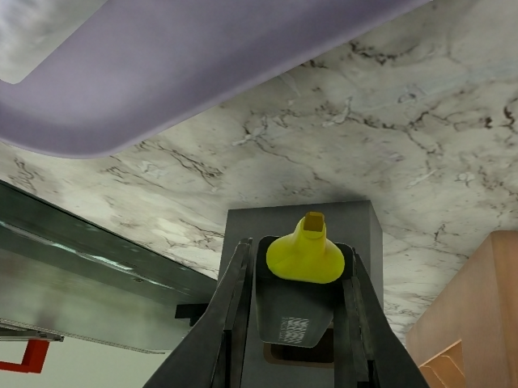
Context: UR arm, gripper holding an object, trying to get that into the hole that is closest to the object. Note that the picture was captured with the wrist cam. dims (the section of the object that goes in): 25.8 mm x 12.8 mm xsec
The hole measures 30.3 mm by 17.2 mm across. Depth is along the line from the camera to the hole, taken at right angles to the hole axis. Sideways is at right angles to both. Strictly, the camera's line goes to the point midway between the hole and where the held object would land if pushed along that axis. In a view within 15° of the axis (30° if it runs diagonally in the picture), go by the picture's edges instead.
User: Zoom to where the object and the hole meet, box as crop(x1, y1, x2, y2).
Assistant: crop(120, 98, 410, 388)
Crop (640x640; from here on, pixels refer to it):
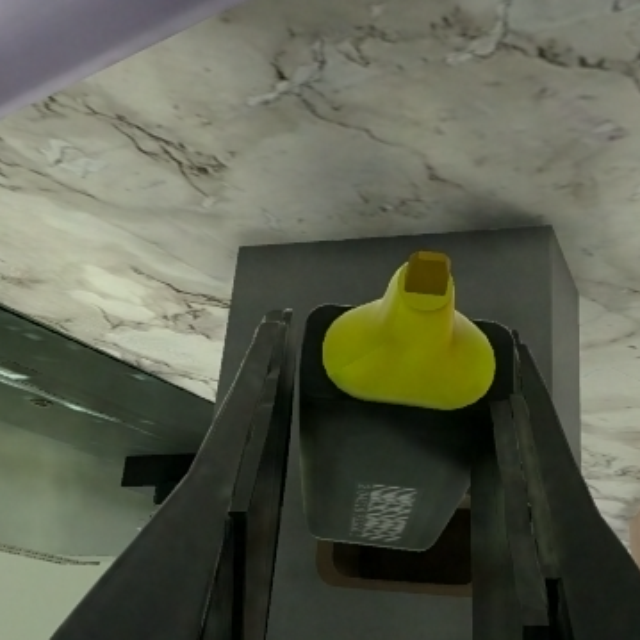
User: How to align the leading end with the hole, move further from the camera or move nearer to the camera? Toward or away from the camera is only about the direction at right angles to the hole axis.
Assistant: Nearer
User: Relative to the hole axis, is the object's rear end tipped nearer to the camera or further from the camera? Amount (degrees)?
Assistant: 17.2 degrees nearer
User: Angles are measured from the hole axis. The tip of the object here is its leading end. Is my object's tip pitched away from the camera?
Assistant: Yes.
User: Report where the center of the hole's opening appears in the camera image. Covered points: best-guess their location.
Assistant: (405, 535)
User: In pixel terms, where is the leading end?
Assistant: (371, 515)
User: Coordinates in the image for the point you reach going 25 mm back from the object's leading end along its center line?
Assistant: (380, 475)
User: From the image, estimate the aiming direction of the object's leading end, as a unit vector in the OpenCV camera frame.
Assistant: [-0.01, 0.54, 0.84]
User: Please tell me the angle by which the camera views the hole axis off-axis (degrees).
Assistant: 19.3
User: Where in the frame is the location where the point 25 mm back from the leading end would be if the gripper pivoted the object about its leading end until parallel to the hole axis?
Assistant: (324, 487)
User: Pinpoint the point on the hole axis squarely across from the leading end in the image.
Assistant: (390, 526)
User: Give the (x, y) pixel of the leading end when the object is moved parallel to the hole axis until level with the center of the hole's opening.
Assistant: (386, 524)
